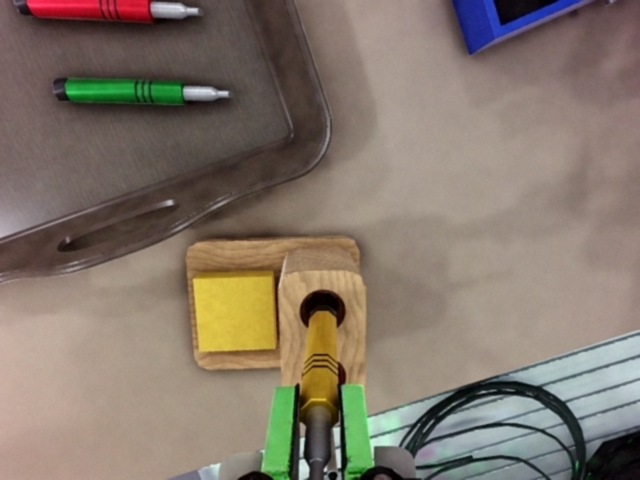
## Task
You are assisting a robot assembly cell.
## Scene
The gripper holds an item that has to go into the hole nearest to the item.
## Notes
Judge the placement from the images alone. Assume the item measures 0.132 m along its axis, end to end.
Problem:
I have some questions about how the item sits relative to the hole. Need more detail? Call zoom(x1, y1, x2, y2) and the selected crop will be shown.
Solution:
zoom(260, 250, 370, 360)
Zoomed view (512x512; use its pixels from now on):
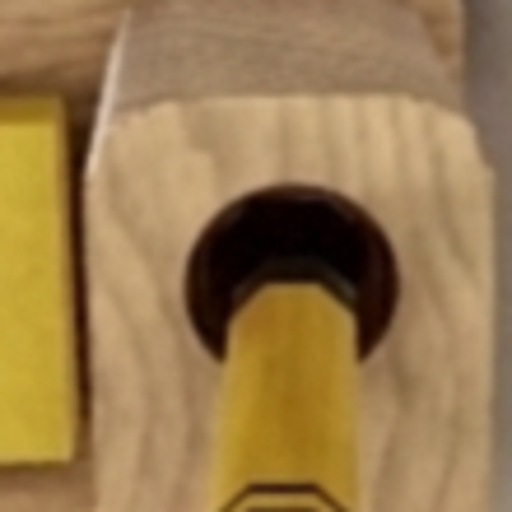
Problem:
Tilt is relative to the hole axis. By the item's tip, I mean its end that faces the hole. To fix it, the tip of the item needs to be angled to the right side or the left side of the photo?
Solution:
It needs to be angled to the left side.
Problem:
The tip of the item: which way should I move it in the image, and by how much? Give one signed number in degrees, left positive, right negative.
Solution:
4°
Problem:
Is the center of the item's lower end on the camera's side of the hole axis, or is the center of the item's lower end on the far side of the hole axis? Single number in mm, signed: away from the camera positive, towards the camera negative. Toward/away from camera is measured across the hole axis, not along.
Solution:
-0.2
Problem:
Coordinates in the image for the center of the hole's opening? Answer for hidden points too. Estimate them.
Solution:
[291, 286]
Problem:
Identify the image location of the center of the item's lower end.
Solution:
[294, 308]
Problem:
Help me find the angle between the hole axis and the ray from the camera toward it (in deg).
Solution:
22
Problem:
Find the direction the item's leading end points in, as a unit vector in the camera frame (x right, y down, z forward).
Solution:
[0.03, -0.25, 0.97]
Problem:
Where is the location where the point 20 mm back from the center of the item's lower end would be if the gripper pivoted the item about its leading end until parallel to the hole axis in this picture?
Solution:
[304, 386]
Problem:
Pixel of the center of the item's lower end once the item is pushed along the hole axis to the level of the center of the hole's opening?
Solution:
[291, 284]
